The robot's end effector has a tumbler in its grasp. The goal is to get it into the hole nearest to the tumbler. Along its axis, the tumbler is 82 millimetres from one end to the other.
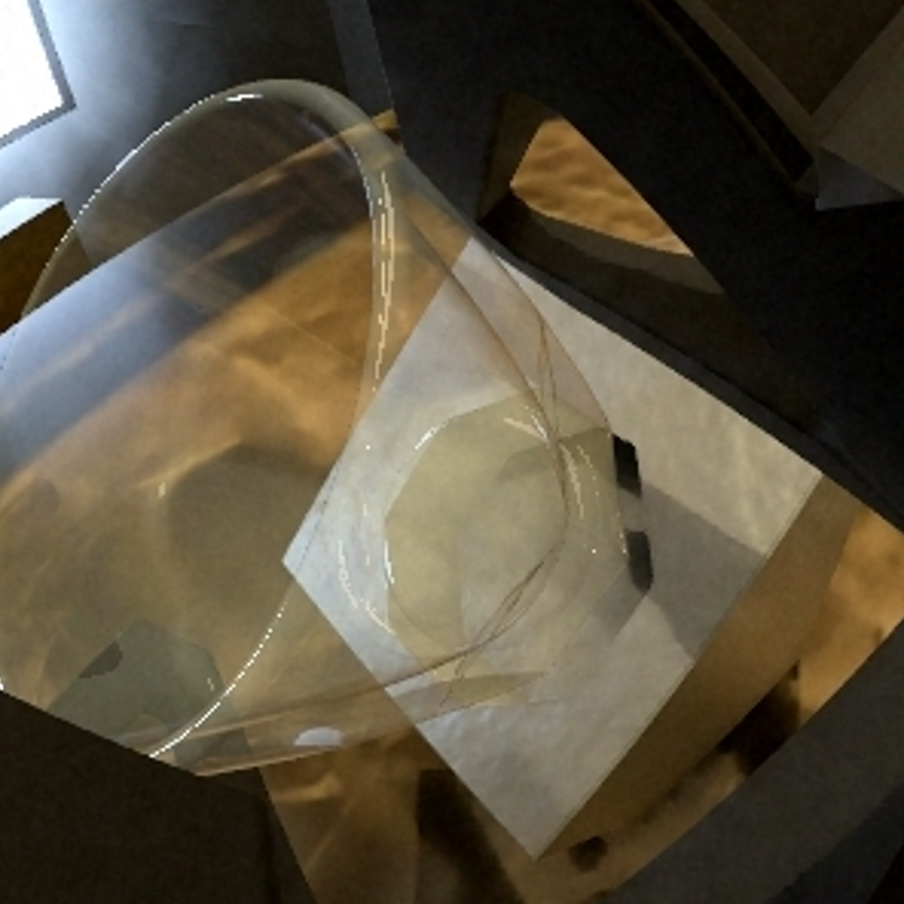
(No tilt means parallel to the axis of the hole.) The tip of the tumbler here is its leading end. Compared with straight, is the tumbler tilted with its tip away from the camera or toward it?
It's tilted with its tip away from the camera.

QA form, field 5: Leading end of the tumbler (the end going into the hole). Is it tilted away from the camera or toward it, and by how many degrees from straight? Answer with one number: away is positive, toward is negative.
6°

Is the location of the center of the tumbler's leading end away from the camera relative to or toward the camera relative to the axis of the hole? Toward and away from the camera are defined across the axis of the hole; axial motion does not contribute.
Toward

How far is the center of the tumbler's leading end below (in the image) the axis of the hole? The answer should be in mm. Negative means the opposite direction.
-2.7
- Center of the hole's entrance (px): (501, 546)
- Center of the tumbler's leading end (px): (481, 526)
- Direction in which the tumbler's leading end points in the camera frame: [0.51, 0.19, 0.84]
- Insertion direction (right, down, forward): [0.60, 0.20, 0.78]
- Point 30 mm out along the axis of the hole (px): (410, 520)
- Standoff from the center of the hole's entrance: 16.4 mm
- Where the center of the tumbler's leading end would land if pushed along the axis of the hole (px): (525, 540)
